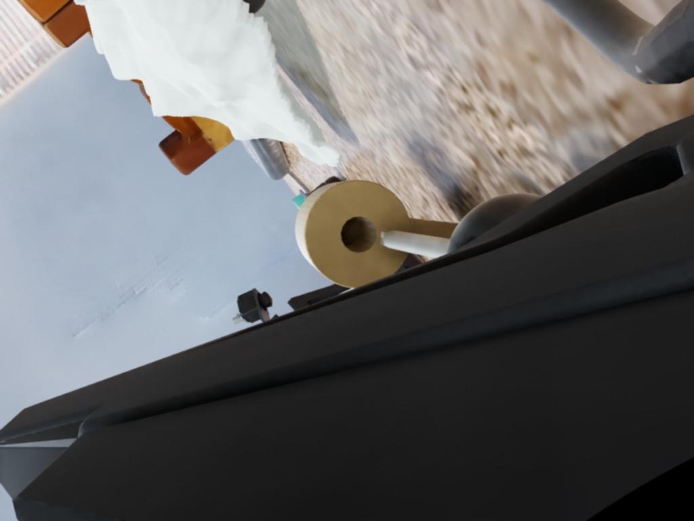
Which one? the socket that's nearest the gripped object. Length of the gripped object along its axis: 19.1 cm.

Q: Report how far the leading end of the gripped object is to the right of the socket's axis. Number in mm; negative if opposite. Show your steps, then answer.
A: Leading end at [382, 237], socket at [358, 234]
Gap along the axis ≈ 1.9 mm
Pushed straight in, it lands at [381, 237]
Its miss has a component of 22.5 px to the right
Scale that way ≈ 3.43 px/mm
Offset = 22.5 / 3.43 = 6.6 mm
Final answer: 6.6

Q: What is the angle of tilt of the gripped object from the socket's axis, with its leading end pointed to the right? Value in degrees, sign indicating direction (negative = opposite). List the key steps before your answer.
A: Leading end at [382, 237]
50 mm back along its center line: [444, 248]
If it were straight, that would be at [421, 249]
The difference has a component of 23.2 px to the right
At about 4.32 px/mm, that's 23.2 / 4.32 = 5.4 mm
Its back end leans asin(5.4 / 50) = 6° that way, so its leading end points to the left
Final answer: -6
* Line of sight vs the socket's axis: 9 deg
